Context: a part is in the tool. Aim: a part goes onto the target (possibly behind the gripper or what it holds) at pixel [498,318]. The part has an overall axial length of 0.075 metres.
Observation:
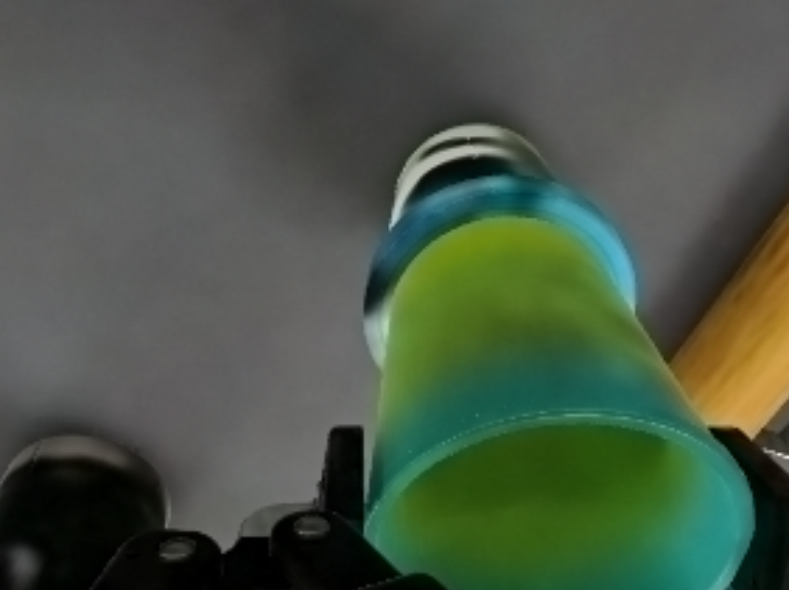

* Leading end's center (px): (497, 310)
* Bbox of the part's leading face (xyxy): [392, 214, 606, 391]
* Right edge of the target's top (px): (637, 285)
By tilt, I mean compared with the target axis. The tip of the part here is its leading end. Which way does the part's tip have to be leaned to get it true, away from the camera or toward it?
Away
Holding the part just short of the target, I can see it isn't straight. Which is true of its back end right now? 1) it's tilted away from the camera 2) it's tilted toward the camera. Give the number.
1
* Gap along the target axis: 18.1 mm
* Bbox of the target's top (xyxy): [363, 191, 634, 423]
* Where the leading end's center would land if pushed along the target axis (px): (489, 272)
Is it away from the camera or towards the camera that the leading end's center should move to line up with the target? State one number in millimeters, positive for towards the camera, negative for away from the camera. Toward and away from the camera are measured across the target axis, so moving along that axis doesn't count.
-14.4
